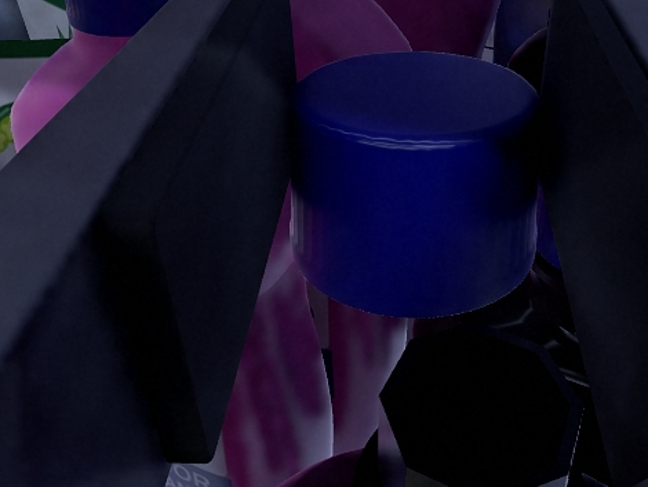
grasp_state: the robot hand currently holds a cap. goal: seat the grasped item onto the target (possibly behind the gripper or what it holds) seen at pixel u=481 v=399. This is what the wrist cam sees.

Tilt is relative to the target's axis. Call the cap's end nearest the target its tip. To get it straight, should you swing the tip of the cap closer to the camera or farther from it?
farther

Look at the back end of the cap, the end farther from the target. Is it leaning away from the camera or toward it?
Away

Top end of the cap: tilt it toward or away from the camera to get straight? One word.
toward

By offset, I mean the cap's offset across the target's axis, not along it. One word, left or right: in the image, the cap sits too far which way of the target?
left

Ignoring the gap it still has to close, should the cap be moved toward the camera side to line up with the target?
Yes

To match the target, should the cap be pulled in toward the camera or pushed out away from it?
Pulled in

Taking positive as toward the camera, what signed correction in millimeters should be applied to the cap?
+10.0 mm
